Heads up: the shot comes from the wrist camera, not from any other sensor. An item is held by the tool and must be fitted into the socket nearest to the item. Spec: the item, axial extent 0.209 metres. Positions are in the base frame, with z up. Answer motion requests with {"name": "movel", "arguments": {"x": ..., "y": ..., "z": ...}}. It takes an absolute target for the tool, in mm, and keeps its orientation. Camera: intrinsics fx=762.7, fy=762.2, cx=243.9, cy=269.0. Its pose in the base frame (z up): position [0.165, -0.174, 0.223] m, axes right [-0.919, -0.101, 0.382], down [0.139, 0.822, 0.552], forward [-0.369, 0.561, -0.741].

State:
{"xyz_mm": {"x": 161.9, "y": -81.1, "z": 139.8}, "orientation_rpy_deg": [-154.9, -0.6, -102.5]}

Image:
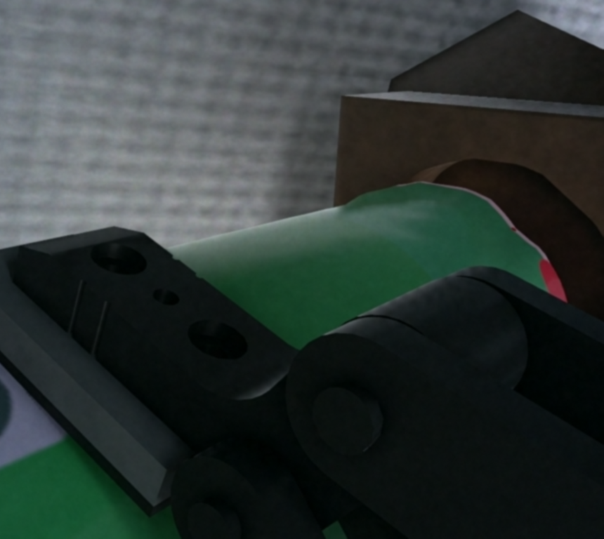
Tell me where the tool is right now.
{"x": 161.9, "y": -81.1, "z": 139.8}

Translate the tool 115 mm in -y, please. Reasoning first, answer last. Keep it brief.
Now at {"x": 161.9, "y": -81.1, "z": 139.8}
Move by {"x": 0.0, "y": -115.0, "z": 0.0}
x: 161.9 + 0.0 = 161.9
y: -81.1 - 115.0 = -196.1
z: 139.8 + 0.0 = 139.8
Answer: {"name": "movel", "arguments": {"x": 161.9, "y": -196.1, "z": 139.8}}

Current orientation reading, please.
[-154.9, -0.6, -102.5]
